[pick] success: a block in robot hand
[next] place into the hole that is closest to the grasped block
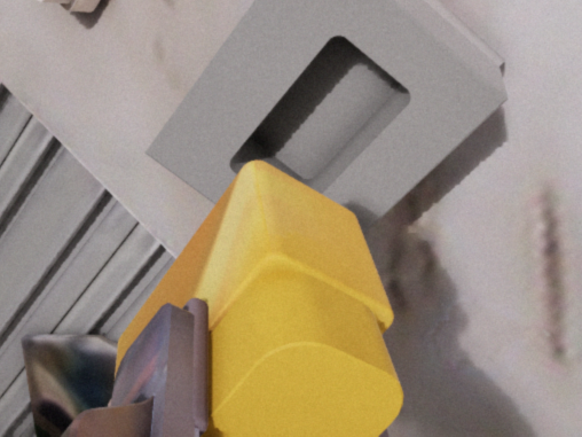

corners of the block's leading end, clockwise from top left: (251, 153), (363, 217), (219, 389), (112, 346)
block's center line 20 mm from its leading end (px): (239, 337)
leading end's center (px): (234, 284)
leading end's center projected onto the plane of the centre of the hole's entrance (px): (293, 137)
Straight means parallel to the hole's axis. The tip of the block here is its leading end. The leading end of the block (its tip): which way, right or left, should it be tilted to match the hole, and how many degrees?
Right, 17°
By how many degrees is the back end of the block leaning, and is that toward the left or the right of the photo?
17°, toward the right.
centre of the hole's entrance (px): (315, 133)
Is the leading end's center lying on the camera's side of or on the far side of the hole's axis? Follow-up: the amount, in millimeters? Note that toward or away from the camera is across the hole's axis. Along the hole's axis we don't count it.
4.7 mm to the far side
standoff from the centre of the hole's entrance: 87.4 mm
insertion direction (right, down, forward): [0.17, -0.52, 0.84]
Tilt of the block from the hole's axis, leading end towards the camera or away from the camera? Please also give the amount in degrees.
6° away
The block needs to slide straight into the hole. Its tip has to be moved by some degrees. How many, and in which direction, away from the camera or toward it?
6 degrees, toward the camera.
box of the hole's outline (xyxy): [225, 30, 416, 219]
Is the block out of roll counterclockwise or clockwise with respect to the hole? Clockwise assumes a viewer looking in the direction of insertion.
counterclockwise
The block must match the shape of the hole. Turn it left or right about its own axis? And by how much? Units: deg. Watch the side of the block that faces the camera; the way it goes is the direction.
2° right
